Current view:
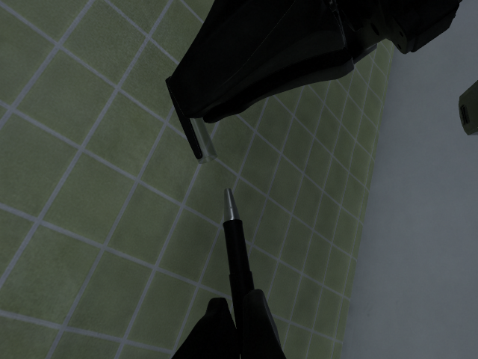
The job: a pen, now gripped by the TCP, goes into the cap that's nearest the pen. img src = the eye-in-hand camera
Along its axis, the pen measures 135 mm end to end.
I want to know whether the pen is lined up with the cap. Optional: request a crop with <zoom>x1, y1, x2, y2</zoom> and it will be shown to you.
<zoom>130, 130, 270, 270</zoom>
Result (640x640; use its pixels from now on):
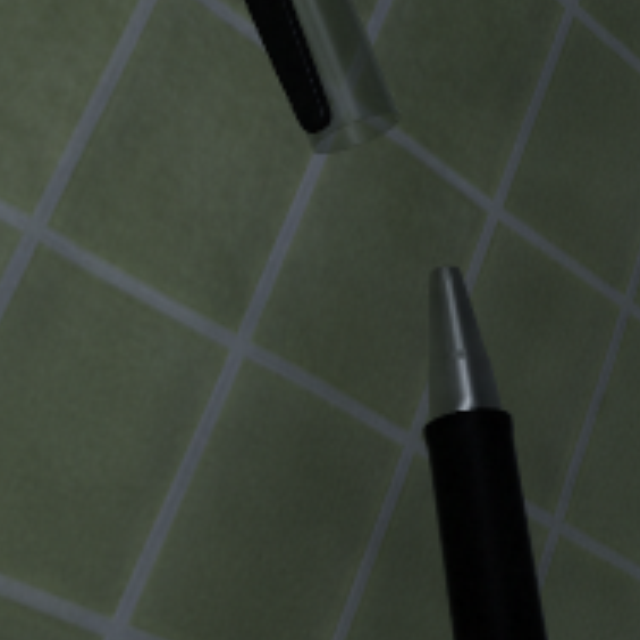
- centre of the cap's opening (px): (357, 134)
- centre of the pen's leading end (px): (444, 270)
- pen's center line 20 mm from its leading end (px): (474, 470)
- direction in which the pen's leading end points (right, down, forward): [-0.15, -0.91, 0.39]
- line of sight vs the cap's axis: 76°
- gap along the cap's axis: 17.2 mm
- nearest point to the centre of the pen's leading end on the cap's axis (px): (418, 288)
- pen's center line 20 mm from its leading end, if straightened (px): (521, 463)
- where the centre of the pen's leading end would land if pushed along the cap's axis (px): (381, 112)

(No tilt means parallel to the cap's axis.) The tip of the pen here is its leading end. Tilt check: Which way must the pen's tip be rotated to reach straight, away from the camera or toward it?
The tip must be rotated 14° toward the camera.

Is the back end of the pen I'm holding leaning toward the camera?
Yes.

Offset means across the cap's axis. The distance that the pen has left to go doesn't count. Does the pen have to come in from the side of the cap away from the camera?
No

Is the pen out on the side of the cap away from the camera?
No

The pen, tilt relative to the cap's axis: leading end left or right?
right

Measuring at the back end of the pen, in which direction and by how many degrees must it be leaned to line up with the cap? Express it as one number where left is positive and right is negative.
-12°
